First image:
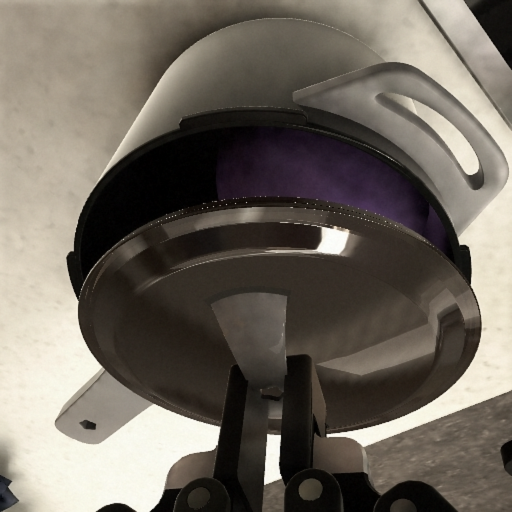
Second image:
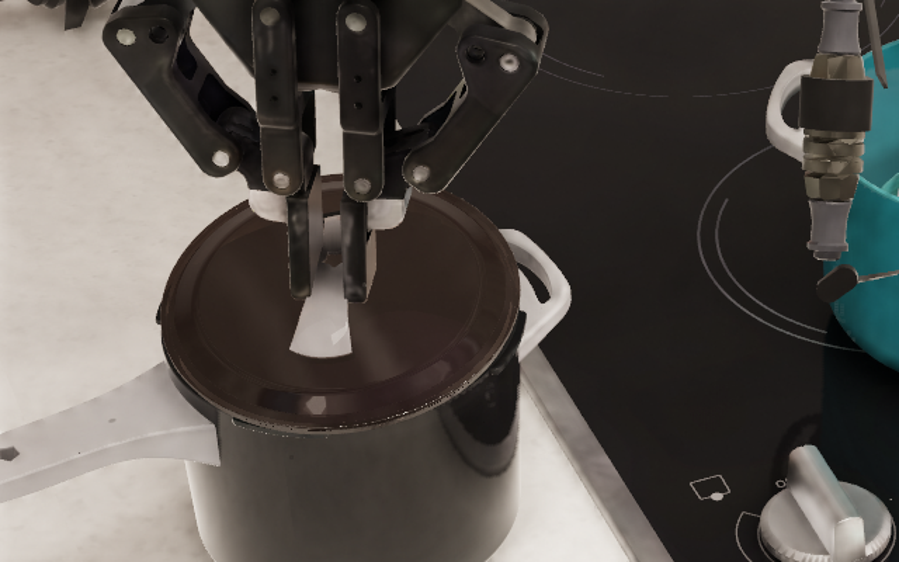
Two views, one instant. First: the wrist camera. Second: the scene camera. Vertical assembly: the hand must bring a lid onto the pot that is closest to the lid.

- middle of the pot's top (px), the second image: (340, 315)
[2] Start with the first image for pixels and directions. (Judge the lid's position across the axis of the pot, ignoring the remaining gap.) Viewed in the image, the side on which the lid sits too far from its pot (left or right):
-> Right
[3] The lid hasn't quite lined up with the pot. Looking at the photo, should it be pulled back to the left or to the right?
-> It should be pulled back to the left.
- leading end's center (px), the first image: (276, 332)
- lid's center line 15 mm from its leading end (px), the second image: (336, 273)
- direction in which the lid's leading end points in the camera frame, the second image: [0.08, 0.72, 0.69]
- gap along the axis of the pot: 9 mm
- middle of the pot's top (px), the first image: (264, 292)
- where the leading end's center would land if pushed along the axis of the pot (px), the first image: (278, 310)
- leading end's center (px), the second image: (341, 308)
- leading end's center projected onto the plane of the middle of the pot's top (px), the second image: (343, 331)
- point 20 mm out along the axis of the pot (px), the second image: (335, 264)
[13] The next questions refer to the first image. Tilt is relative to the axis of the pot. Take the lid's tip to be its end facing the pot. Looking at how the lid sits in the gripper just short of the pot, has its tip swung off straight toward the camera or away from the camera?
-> Its tip has swung 7° toward the camera.
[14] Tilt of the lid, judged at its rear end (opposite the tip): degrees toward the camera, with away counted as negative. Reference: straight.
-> -7°
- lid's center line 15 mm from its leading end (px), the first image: (274, 377)
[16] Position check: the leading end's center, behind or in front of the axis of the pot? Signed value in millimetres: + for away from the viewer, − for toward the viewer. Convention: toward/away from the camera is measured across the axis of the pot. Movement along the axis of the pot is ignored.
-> 7
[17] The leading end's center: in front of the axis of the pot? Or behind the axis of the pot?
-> behind
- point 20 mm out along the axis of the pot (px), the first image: (257, 343)
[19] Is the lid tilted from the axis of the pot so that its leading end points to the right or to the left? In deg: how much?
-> 2 deg left
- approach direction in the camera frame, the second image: [0.06, 0.80, 0.59]
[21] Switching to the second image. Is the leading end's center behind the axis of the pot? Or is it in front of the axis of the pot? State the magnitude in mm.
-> 8 mm in front
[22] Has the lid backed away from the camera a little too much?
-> No
